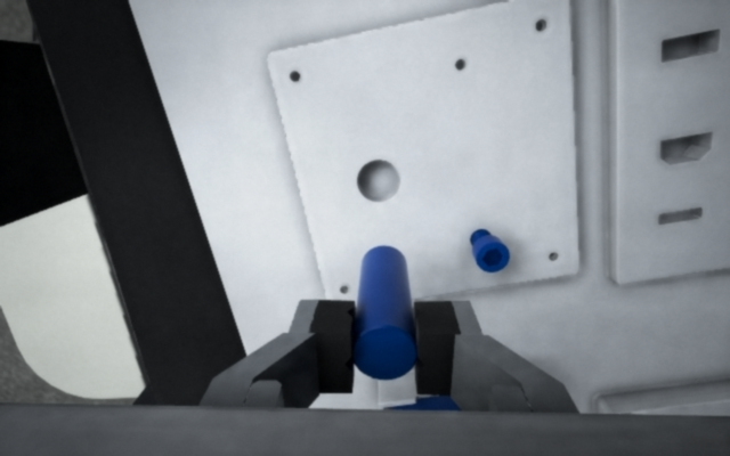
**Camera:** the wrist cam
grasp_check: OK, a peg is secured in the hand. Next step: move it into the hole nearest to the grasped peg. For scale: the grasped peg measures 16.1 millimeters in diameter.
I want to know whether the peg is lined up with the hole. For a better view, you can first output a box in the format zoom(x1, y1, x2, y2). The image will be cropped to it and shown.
zoom(230, 100, 570, 440)
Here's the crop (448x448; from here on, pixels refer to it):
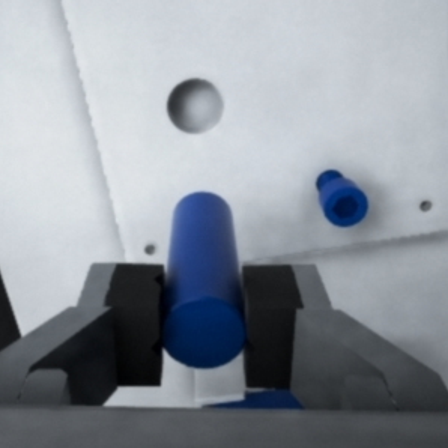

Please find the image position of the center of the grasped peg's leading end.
(202, 218)

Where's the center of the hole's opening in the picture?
(195, 107)

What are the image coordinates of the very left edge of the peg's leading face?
(172, 218)

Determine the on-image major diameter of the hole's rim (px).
56

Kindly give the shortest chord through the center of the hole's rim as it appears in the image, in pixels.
55

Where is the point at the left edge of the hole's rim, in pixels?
(167, 107)

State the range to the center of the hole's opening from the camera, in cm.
17.1 cm

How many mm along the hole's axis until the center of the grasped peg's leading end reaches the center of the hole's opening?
Hard to tell from nearly end-on: probably 19 to 38 mm. A look from the side would settle it.

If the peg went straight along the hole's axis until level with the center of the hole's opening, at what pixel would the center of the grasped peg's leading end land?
(201, 178)

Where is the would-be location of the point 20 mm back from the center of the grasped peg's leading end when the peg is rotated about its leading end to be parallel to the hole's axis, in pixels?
(203, 254)

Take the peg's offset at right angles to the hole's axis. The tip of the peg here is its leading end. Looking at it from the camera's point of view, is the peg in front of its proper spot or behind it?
behind

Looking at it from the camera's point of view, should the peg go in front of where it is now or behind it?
front

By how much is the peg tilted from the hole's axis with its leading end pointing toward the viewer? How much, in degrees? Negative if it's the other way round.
+1
